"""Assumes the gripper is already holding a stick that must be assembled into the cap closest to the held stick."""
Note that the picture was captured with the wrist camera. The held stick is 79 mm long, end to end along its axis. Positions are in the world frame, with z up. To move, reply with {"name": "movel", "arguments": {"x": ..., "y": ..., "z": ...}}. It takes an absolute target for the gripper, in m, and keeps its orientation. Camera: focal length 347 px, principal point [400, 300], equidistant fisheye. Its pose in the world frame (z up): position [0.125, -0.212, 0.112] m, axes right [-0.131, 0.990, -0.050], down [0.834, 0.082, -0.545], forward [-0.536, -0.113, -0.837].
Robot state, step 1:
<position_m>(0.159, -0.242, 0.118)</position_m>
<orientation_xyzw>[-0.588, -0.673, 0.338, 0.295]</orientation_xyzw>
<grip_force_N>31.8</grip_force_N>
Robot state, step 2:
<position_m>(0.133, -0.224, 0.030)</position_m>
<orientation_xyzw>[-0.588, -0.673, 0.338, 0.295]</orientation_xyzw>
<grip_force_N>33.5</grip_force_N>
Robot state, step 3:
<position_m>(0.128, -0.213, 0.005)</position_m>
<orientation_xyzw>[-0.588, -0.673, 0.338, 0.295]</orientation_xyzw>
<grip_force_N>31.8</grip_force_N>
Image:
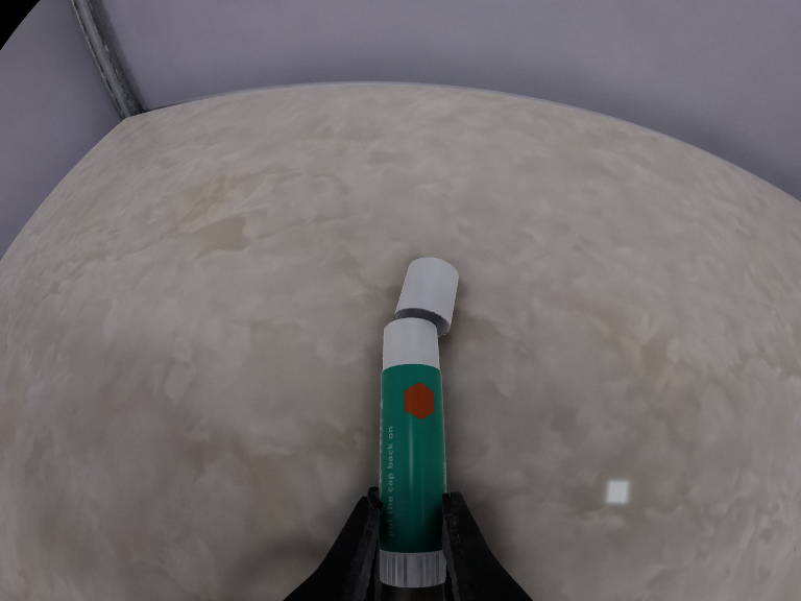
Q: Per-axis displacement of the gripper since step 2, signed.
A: (-0.005, 0.011, -0.025)
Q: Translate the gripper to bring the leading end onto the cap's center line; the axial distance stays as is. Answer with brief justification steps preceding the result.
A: Now at (0.128, -0.213, 0.005)
Move by (0.000, 0.003, 0.000)
x: 0.128 + 0.000 = 0.128
y: -0.213 + 0.003 = -0.210
z: 0.005 + 0.000 = 0.005
Answer: {"name": "movel", "arguments": {"x": 0.128, "y": -0.210, "z": 0.005}}
